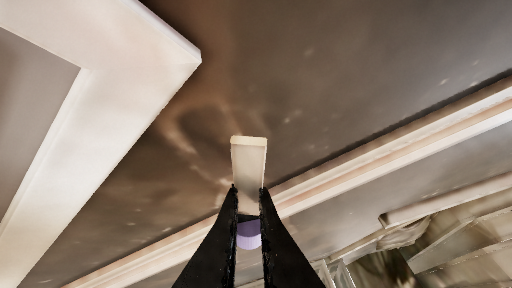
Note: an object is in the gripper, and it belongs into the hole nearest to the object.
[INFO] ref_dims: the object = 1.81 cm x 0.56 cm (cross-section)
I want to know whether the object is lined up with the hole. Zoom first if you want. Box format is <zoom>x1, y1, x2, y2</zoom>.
<zoom>200, 150, 300, 250</zoom>
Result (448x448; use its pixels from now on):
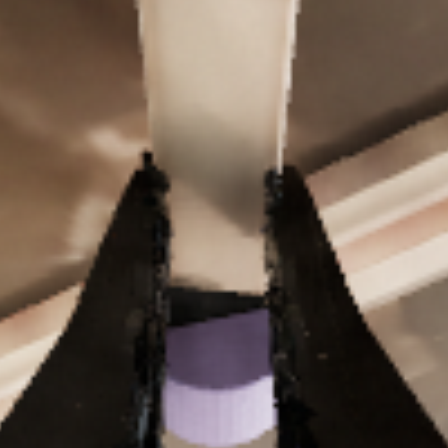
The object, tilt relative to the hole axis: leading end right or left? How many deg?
0 degrees
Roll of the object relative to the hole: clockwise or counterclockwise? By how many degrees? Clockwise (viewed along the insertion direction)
clockwise, 17 degrees
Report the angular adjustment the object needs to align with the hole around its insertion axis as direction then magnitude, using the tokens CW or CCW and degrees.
CCW 17
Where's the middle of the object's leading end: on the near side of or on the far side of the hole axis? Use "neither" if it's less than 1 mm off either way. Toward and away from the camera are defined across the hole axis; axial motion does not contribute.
neither
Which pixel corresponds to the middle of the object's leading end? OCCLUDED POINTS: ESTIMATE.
[217, 274]
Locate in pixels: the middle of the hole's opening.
[219, 294]
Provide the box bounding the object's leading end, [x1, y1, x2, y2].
[163, 255, 269, 294]
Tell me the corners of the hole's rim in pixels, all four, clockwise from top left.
[160, 285], [269, 263], [279, 304], [167, 327]
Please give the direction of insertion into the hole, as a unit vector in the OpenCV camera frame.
[-0.03, 0.68, 0.74]
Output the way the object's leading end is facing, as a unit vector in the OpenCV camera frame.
[-0.03, 0.67, 0.74]
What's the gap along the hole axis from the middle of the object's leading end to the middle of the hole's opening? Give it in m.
0.0080 m
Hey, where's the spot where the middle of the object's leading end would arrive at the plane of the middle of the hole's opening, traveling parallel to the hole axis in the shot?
[217, 293]
